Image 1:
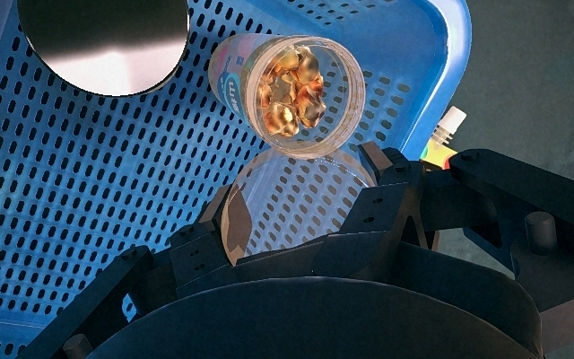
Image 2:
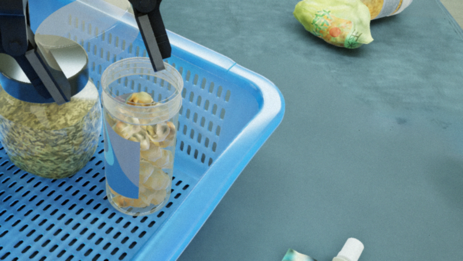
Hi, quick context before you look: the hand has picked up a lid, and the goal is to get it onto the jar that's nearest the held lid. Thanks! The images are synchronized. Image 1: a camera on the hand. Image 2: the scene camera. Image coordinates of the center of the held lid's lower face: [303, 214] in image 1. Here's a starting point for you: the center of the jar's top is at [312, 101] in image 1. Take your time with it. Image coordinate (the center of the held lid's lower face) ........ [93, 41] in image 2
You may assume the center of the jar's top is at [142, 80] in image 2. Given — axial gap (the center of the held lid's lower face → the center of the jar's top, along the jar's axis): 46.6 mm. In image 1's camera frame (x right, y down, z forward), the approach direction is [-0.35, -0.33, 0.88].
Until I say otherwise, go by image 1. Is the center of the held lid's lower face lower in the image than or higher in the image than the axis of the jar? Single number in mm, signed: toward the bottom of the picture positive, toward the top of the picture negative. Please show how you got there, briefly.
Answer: Leading end at [303, 214], jar at [312, 101]
Gap along the axis ≈ 46.6 mm
Pushed straight on, it lands at [264, 173]
Its miss has a component of 67.4 px toward the bottom of the picture
Scale that way ≈ 2.15 px/mm
Offset = 67.4 / 2.15 = 31.3 mm
Final answer: 31.3
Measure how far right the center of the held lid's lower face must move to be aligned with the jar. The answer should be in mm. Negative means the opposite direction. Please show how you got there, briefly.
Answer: Leading end at [303, 214], jar at [312, 101]
Gap along the axis ≈ 46.6 mm
Pushed straight on, it lands at [264, 173]
Its miss has a component of 48.1 px left
Scale that way ≈ 2.08 px/mm
Offset = 48.1 / 2.08 = 23.1 mm
Final answer: 23.1
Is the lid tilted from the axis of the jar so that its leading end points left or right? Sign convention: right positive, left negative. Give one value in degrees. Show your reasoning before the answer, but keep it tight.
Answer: Leading end at [303, 214]
10 mm back along its center line: [303, 227]
If it were straight, that would be at [314, 226]
The difference has a component of 10.4 px left
At about 2.76 px/mm, that's 10.4 / 2.76 = 3.8 mm
Its tail end leans asin(3.8 / 10) = 22° that way, so its leading end points right
Final answer: 22
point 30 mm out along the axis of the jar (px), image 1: [343, 114]
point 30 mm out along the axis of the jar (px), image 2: [144, 42]
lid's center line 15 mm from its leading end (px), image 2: [81, 18]
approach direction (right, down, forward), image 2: [-0.15, 0.73, 0.67]
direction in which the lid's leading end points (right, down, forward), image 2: [0.24, 0.72, 0.65]
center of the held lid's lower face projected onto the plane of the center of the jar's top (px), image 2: [96, 104]
